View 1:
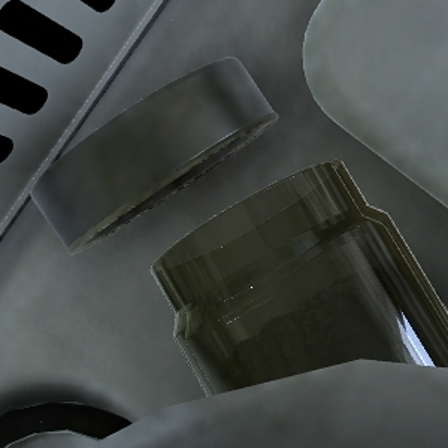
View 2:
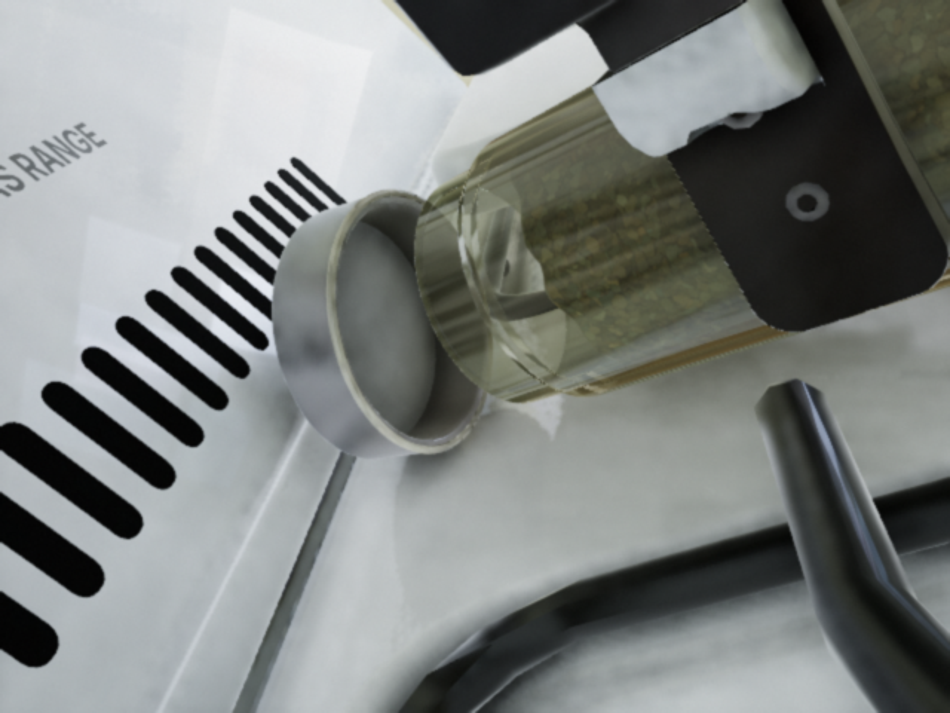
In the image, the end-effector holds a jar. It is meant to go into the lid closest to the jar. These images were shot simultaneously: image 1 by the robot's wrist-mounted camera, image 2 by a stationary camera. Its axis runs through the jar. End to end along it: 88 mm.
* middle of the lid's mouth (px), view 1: (174, 186)
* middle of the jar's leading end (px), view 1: (246, 216)
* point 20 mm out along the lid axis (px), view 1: (235, 276)
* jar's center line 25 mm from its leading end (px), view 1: (315, 334)
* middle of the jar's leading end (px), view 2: (497, 289)
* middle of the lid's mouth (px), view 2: (420, 319)
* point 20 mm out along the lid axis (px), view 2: (520, 297)
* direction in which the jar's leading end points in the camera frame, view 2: [-0.73, 0.28, 0.62]
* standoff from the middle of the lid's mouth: 11.9 mm
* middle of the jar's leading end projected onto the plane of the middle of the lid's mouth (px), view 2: (441, 302)
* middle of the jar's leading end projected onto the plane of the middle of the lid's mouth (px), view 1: (209, 162)
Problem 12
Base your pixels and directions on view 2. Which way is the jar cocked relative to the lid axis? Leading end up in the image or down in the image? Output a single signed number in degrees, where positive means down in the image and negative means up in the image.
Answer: 8
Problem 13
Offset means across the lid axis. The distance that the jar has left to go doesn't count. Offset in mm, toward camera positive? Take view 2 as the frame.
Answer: -7.5 mm
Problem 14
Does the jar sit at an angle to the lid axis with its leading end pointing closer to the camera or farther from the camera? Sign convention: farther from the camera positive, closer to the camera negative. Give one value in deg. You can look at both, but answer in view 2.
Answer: 6
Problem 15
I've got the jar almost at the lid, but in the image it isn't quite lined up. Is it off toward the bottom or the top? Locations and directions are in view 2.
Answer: top
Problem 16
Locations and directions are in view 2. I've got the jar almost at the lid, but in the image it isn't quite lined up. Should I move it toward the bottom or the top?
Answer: bottom
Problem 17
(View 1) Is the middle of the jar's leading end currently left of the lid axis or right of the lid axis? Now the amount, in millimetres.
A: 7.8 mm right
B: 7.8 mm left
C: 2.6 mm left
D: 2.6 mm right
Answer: A
